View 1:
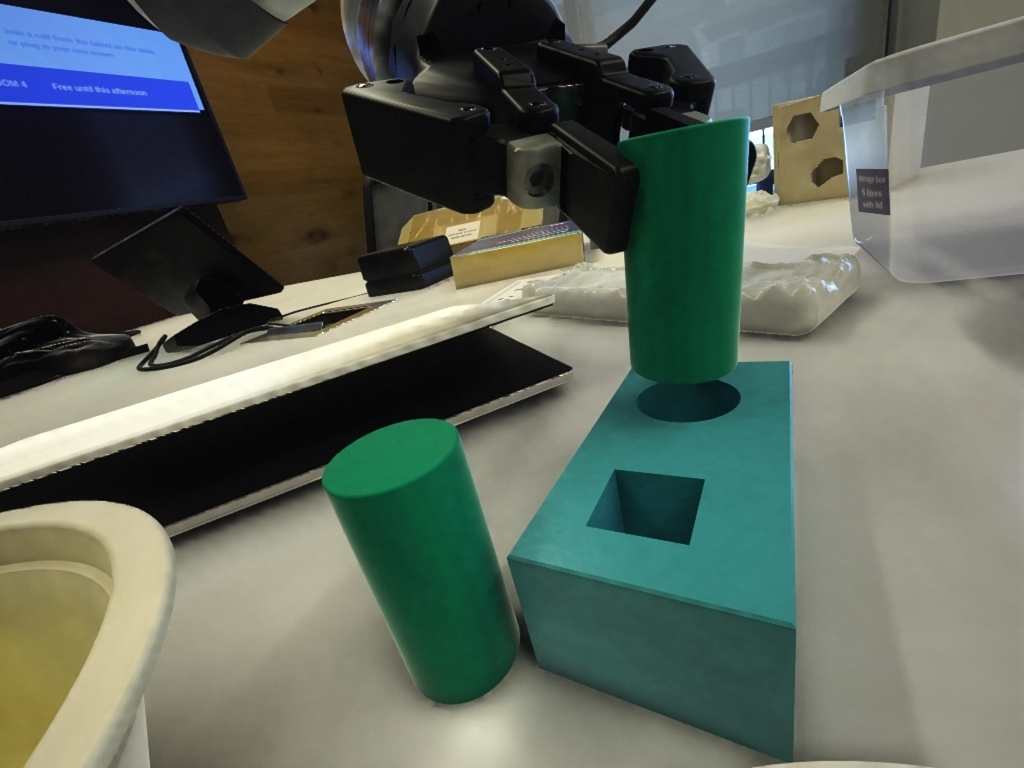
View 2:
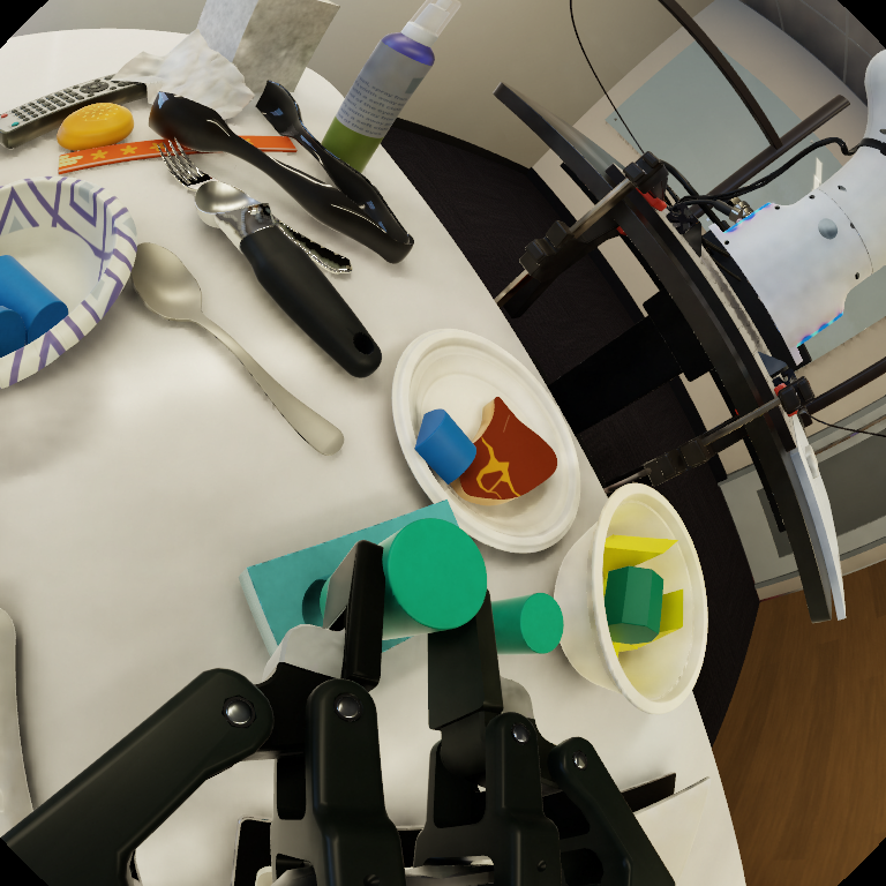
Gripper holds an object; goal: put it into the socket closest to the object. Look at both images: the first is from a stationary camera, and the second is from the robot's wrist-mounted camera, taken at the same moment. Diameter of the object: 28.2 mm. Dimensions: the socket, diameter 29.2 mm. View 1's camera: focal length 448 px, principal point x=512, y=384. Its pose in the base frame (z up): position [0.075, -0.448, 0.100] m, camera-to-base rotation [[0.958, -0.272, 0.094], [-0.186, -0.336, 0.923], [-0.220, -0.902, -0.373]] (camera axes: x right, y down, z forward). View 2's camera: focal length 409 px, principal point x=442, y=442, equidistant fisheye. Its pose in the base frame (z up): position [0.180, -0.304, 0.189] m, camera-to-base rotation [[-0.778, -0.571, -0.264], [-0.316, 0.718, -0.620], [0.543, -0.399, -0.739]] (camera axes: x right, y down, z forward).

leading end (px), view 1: x=682, y=362
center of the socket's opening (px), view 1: x=686, y=398
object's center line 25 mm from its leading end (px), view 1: x=681, y=274
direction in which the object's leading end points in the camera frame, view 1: [0.16, 0.89, 0.42]
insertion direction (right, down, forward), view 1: [0.22, 0.90, 0.37]
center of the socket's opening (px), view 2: x=338, y=610
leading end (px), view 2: x=357, y=604
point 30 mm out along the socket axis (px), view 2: x=368, y=606
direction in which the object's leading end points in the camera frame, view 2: [-0.52, 0.46, 0.71]
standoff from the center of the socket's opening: 0.013 m
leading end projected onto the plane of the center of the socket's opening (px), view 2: x=345, y=606
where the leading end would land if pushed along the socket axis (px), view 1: x=685, y=403
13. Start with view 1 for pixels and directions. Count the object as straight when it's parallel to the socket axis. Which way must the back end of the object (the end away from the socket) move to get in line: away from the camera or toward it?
Away from the camera
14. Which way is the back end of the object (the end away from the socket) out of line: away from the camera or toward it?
Toward it
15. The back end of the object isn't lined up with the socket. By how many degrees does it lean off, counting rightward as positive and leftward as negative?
+4°
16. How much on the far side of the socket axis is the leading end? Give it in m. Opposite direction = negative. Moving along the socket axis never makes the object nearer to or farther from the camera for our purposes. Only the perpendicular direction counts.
-0.003
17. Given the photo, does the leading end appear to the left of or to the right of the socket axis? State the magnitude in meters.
0.000 m
